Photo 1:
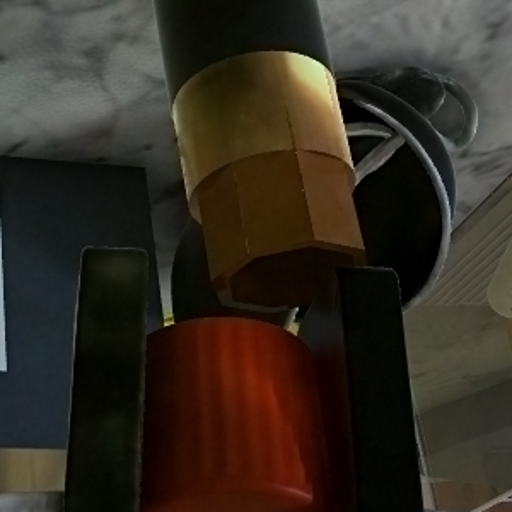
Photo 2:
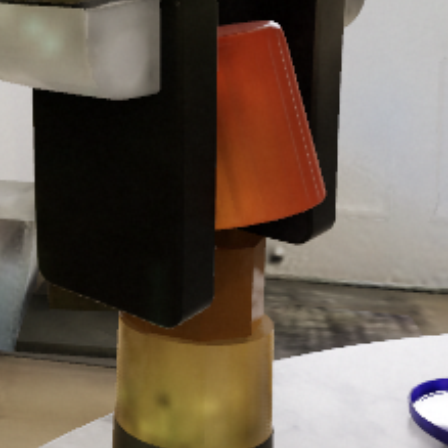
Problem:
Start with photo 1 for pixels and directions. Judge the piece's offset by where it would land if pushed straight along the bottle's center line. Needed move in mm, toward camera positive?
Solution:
8 mm
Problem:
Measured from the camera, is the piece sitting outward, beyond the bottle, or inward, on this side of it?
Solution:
Outward
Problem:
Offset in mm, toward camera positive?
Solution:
-8 mm
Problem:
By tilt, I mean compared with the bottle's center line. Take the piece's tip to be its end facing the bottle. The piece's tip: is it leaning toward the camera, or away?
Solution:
away
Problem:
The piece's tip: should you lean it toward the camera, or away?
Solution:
toward
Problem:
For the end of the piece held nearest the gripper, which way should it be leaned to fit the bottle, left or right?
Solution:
right
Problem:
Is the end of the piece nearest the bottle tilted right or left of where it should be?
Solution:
right
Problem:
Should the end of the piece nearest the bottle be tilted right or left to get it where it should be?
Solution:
left
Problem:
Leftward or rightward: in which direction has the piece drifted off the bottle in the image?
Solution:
Leftward
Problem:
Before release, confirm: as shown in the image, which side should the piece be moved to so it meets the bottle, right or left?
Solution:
Right
